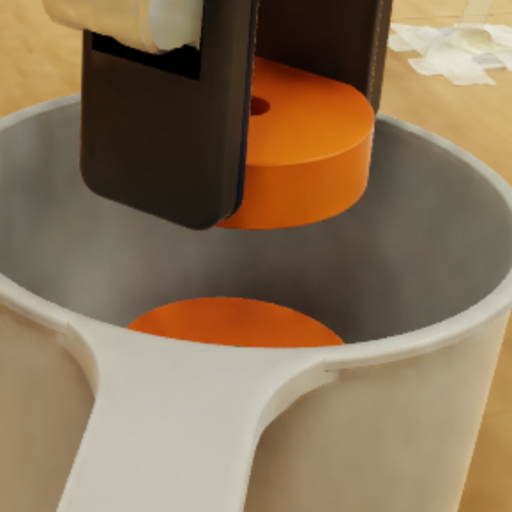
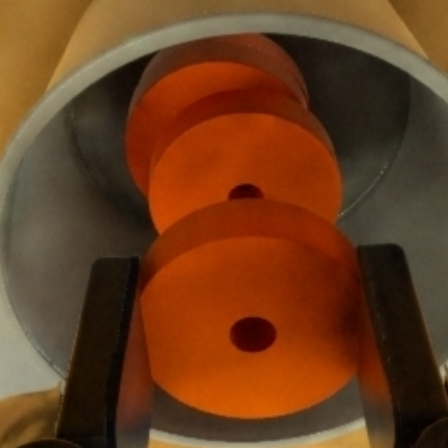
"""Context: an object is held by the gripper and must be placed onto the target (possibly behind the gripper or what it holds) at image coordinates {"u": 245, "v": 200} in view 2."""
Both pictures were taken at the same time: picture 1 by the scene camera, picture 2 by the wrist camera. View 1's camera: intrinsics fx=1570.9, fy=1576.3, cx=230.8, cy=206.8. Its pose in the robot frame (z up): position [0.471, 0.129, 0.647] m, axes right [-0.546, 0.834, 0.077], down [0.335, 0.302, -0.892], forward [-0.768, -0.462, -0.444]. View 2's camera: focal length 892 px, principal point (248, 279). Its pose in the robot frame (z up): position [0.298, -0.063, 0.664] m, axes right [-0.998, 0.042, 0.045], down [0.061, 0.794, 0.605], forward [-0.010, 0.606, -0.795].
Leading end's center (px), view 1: (240, 168)
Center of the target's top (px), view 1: (235, 356)
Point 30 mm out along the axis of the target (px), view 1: (252, 176)
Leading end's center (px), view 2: (251, 293)
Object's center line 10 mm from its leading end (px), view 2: (252, 335)
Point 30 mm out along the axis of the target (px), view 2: (253, 300)
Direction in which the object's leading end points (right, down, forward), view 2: [-0.01, -0.61, 0.79]
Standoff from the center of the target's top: 30.8 mm
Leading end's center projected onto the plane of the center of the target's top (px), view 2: (243, 192)
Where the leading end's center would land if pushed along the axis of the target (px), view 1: (224, 352)
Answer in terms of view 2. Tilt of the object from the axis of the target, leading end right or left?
Right
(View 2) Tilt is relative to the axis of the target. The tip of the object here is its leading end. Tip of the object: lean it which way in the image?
Left
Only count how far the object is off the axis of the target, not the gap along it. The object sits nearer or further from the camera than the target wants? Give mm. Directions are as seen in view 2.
Nearer, 2.0 mm.
